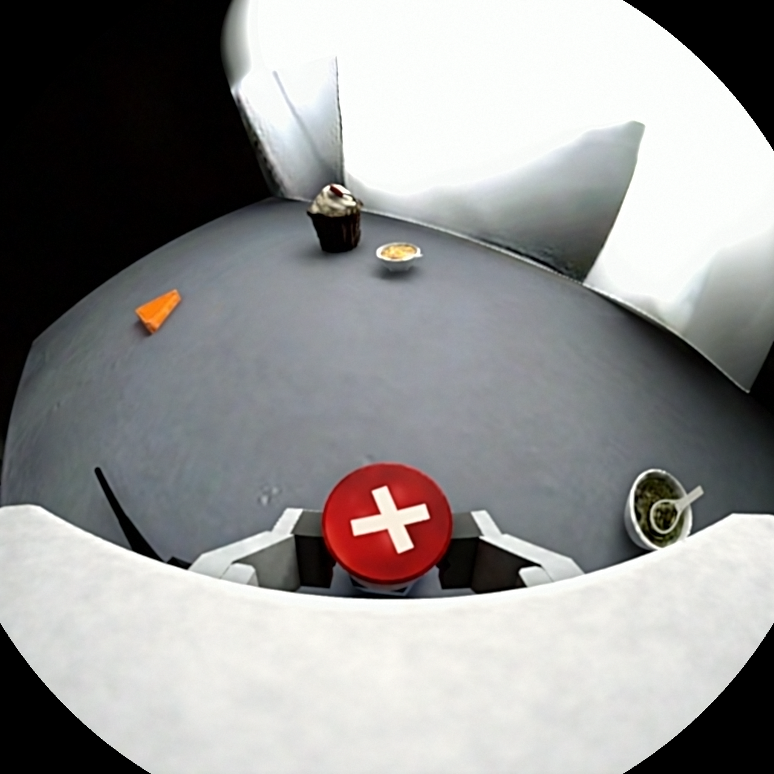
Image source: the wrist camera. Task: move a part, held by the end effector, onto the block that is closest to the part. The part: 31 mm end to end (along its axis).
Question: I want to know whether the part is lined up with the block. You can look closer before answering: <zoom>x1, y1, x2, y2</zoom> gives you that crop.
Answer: <zoom>280, 460, 480, 660</zoom>
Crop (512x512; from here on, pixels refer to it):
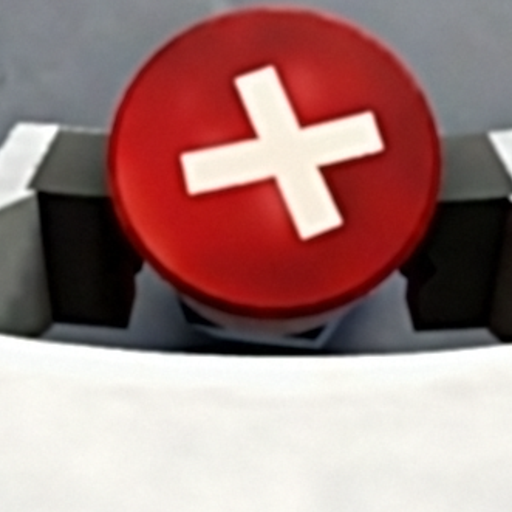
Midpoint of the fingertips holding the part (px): (271, 182)
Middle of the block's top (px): (265, 228)
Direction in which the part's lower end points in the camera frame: [-0.02, 0.65, 0.76]
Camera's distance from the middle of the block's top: 11.0 cm
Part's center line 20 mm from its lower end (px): (273, 179)
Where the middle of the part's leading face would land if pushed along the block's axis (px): (274, 226)
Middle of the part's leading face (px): (270, 217)

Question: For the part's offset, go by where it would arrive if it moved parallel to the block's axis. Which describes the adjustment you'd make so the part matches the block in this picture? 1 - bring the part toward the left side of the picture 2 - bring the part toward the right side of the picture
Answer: 1

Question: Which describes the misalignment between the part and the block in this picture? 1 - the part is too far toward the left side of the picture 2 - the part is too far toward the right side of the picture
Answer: 2

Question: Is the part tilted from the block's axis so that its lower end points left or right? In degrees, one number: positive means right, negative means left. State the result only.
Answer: -5
